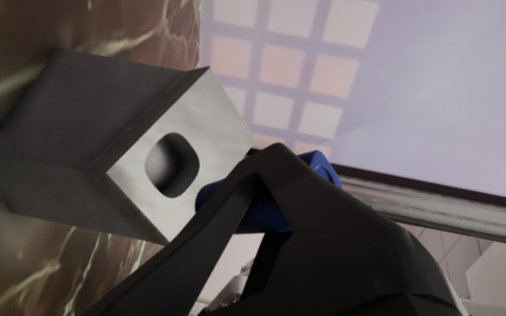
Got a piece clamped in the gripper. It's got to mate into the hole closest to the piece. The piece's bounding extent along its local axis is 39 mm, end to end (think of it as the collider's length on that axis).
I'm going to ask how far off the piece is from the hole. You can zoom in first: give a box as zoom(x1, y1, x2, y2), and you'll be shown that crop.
zoom(90, 86, 320, 316)
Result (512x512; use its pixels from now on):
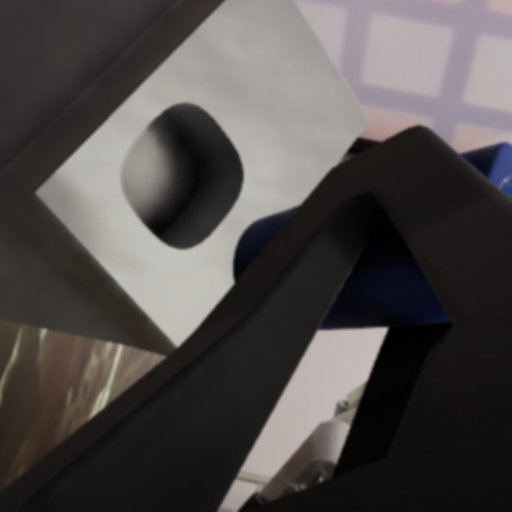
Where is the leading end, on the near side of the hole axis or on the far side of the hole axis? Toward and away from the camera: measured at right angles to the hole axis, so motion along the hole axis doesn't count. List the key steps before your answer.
Leading end at [274, 274], hole at [185, 176]
Gap along the axis ≈ 29.0 mm
Pushed straight in, it lands at [157, 257]
Its miss has a component of 19.6 px to the near side
Scale that way ≈ 5.23 px/mm
Offset = 19.6 / 5.23 = 3.7 mm
Answer: near side
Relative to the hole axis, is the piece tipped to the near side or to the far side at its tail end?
far side
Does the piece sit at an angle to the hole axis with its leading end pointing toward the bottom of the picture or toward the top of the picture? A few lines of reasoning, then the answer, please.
Leading end at [274, 274]
20 mm back along its center line: [388, 251]
If it were straight, that would be at [380, 290]
The difference has a component of 38.7 px toward the top of the picture
At about 8.16 px/mm, that's 38.7 / 8.16 = 4.7 mm
Its tail end leans asin(4.7 / 20) = 14° that way, so its leading end points toward the bottom of the picture
Answer: down
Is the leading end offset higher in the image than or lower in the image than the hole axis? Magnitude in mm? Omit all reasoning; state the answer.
lower, 13.4 mm
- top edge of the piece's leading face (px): [270, 217]
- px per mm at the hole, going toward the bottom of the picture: 6.1
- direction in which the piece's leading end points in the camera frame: [-0.76, 0.22, 0.61]
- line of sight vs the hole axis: 35°
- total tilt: 14°
